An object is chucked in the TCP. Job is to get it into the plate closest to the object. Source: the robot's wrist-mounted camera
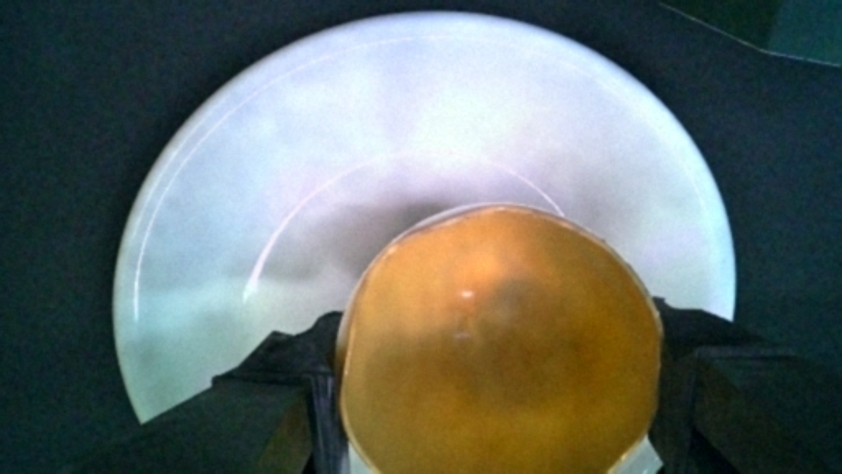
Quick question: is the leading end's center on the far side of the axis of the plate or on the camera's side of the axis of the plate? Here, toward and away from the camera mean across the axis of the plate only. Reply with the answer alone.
camera's side
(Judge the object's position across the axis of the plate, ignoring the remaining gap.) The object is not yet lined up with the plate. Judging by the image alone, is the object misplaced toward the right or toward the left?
Toward the right
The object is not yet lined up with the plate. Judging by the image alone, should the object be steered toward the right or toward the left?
Toward the left
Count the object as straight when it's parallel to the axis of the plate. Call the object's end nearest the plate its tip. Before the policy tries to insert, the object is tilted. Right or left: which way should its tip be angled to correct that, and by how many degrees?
Right, 3 degrees
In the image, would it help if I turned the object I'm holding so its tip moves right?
Yes
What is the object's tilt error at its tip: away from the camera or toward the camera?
The tip is off by 10° away from the camera.
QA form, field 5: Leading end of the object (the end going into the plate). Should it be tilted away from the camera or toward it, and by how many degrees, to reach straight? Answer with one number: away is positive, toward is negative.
-10°
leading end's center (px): [466, 311]
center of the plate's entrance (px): [430, 330]
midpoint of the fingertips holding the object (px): [491, 321]
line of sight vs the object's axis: 18 degrees
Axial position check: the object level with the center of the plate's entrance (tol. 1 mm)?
yes
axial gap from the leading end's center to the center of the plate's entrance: 0 mm
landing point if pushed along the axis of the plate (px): [466, 310]
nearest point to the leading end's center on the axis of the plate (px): [431, 330]
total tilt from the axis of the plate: 11 degrees
